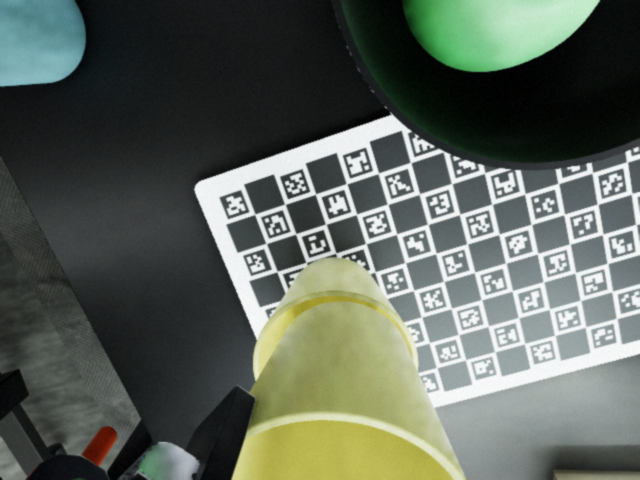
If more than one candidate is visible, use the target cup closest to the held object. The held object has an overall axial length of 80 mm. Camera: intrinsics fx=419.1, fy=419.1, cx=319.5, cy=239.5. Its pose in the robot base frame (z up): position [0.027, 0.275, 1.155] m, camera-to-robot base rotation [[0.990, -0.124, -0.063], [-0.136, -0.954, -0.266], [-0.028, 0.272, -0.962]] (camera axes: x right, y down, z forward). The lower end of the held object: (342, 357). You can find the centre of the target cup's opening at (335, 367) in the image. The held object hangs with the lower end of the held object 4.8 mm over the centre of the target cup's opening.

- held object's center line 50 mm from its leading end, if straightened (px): (346, 436)
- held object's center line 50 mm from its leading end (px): (337, 442)
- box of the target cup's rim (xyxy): [258, 296, 412, 432]
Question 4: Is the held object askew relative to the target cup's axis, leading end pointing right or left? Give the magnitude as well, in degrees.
right, 3°
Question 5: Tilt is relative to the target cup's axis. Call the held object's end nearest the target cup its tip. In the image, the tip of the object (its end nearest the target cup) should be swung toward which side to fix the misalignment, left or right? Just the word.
left
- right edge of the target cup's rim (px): (413, 366)
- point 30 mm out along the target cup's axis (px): (335, 409)
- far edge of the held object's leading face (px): (344, 408)
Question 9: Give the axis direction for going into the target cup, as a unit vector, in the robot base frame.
[0.00, 0.00, -1.00]
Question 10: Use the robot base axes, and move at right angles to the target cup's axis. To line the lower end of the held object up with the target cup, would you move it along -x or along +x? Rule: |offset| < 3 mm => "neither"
-x
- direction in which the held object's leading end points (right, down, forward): [0.08, -0.32, 0.94]
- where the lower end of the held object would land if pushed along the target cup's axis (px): (342, 351)
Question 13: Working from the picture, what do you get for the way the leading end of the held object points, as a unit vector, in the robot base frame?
[0.06, 0.05, -1.00]
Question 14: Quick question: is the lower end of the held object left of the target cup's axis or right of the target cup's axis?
right
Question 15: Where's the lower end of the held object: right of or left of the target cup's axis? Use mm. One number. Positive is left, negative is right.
-4
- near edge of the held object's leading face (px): (341, 300)
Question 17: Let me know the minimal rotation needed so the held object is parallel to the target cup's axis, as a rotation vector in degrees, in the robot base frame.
[-3, 4, 0]
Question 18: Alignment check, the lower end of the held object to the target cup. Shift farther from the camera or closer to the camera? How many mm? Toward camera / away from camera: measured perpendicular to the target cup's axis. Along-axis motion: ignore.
farther, 9 mm
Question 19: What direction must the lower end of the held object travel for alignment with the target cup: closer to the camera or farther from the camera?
farther
